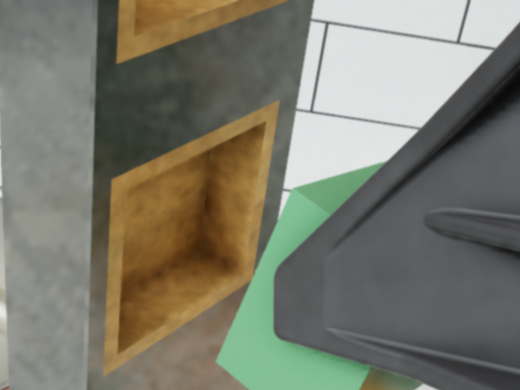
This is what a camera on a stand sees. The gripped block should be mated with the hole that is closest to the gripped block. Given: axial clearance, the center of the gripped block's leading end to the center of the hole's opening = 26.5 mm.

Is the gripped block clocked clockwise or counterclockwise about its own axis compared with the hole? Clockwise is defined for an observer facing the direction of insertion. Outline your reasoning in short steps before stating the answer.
Across its leading end, its midline runs from (275, 332) to (351, 170)
Matched to the hole, that would run from (287, 325) to (339, 176)
So it's rolled about 12° clockwise
Answer: clockwise
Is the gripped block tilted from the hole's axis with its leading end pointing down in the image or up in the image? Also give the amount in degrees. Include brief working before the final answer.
Leading end at (311, 255)
10 mm back along its center line: (353, 286)
If it were straight, that would be at (355, 280)
The difference has a component of 6.2 px down in the image
At about 5.53 px/mm, that's 6.2 / 5.53 = 1.1 mm
Its tail end leans asin(1.1 / 10) = 6° that way, so its leading end points up in the image
Answer: 6° up
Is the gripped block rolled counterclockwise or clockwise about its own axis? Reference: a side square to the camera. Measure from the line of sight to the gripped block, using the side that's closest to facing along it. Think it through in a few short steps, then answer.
Across its leading end, its midline runs from (275, 332) to (351, 170)
Square to the camera, that would run from (251, 336) to (371, 174)
So it's rolled about 29° counterclockwise
Answer: counterclockwise
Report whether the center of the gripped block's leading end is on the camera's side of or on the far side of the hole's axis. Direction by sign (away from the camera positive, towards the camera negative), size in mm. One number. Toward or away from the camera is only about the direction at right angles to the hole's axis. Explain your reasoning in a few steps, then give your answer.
Leading end at (311, 255), hole at (192, 236)
Gap along the axis ≈ 26.5 mm
Pushed straight in, it lands at (204, 195)
Its miss has a component of 10.5 px towards the camera
Scale that way ≈ 2.61 px/mm
Offset = 10.5 / 2.61 = 4.0 mm
Answer: -4.0
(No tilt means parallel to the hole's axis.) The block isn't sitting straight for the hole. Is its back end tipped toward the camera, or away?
Away
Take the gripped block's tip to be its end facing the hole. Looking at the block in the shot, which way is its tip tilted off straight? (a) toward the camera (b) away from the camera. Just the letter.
a
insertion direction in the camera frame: [-0.78, -0.46, 0.43]
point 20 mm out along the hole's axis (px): (270, 283)
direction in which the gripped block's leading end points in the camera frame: [-0.74, -0.57, 0.36]
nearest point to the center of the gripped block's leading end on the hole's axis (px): (296, 298)
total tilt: 7°
